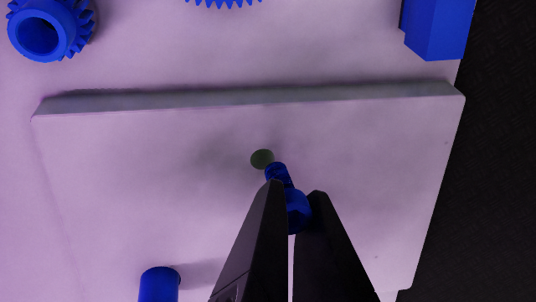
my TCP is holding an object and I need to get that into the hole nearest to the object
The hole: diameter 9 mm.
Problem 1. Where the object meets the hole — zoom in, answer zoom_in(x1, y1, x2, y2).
zoom_in(230, 120, 340, 230)
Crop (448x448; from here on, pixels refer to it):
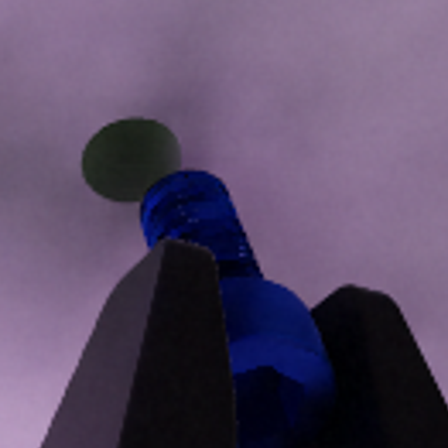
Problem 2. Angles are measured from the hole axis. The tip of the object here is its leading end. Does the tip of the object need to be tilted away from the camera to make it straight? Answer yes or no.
no
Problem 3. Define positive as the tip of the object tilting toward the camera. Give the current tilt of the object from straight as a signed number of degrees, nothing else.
-2
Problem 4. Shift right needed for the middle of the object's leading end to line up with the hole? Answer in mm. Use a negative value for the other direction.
-3
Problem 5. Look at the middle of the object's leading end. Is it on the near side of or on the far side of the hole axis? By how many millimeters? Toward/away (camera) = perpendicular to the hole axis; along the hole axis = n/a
2 mm to the far side
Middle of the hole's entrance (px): (132, 161)
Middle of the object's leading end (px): (183, 205)
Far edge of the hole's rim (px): (142, 200)
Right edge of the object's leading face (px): (229, 193)
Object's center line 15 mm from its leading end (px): (216, 305)
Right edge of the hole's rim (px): (181, 149)
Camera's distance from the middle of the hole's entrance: 16.1 cm
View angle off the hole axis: 35°
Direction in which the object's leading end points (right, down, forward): [-0.16, -0.50, 0.85]
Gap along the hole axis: 5 mm
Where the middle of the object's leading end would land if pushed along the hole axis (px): (175, 173)
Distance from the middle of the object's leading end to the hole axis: 4 mm
